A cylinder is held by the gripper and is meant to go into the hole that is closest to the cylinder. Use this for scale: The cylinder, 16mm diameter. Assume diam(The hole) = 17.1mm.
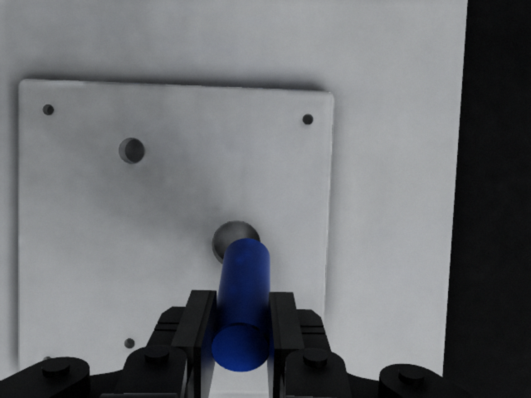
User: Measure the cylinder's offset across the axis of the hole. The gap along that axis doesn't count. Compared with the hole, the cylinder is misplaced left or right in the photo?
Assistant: Right

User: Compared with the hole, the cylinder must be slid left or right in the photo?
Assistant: Left

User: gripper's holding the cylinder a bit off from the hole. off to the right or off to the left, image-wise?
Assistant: to the right

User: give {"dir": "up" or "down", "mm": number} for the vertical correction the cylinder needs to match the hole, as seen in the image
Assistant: {"dir": "up", "mm": 4}

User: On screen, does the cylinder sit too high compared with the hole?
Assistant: No

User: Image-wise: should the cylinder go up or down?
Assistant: Up

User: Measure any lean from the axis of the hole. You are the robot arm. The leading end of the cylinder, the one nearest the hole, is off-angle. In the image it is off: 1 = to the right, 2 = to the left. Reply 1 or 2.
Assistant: 1

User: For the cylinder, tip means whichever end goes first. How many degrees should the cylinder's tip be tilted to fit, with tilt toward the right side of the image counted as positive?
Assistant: -2°

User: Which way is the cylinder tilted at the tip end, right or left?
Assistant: Right

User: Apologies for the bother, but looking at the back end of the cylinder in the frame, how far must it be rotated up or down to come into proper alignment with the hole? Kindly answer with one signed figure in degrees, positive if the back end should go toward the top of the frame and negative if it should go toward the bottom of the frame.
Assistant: +18°

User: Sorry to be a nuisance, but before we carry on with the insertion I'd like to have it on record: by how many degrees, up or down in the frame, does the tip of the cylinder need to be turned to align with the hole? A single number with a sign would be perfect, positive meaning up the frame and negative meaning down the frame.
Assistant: -18°
